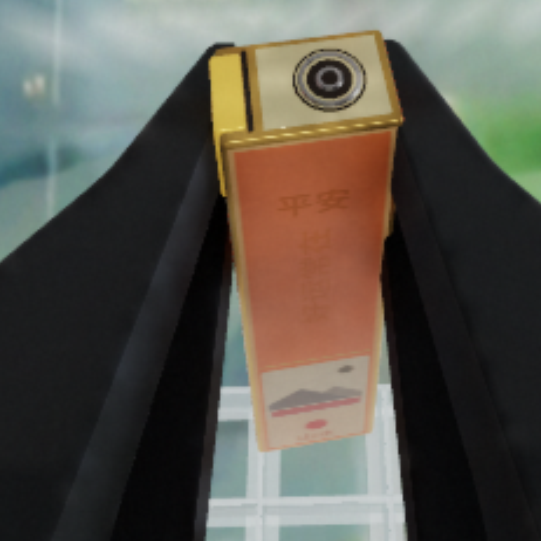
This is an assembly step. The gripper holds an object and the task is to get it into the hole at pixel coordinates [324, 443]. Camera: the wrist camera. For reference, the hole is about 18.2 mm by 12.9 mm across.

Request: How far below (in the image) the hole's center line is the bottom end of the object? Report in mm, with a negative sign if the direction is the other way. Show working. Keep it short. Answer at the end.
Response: Leading end at (311, 401), hole at (324, 443)
Gap along the axis ≈ 3.7 mm
Pushed straight in, it lands at (311, 406)
Its miss has a component of 36.2 px toward the top of the picture
Scale that way ≈ 7.83 px/mm
Offset = 36.2 / 7.83 = 4.6 mm
Answer: -4.6

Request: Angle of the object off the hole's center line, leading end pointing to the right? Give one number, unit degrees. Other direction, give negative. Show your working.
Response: Leading end at (311, 401)
50 mm back along its center line: (308, 239)
If it were straight, that would be at (311, 309)
The difference has a component of 3.8 px to the left
At about 8.65 px/mm, that's 3.8 / 8.65 = 0.4 mm
Its upper end leans asin(0.4 / 50) = 0° that way
Answer: 0

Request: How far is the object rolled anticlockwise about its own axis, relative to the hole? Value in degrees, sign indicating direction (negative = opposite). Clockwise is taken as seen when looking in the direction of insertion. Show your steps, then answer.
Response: Across its leading end, its midline runs from (254, 411) to (367, 392)
Matched to the hole, that would run from (254, 404) to (368, 399)
So it's rolled about 7° anticlockwise
Answer: 7

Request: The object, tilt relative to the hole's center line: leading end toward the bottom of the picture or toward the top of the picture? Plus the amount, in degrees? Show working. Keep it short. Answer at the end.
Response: Leading end at (311, 401)
50 mm back along its center line: (308, 239)
If it were straight, that would be at (311, 309)
The difference has a component of 71.5 px toward the top of the picture
At about 9.42 px/mm, that's 71.5 / 9.42 = 7.6 mm
Its upper end leans asin(7.6 / 50) = 9° that way, so its leading end points toward the bottom of the picture
Answer: down, 9 degrees

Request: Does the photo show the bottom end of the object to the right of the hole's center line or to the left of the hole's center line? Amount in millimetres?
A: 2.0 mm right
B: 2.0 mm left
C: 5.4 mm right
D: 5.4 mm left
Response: B

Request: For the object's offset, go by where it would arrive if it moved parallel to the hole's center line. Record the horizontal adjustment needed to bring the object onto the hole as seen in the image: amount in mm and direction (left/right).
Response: 2.0 mm right

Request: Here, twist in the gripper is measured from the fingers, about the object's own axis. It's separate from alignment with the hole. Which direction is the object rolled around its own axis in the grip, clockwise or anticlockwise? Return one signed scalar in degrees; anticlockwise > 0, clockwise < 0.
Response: 8
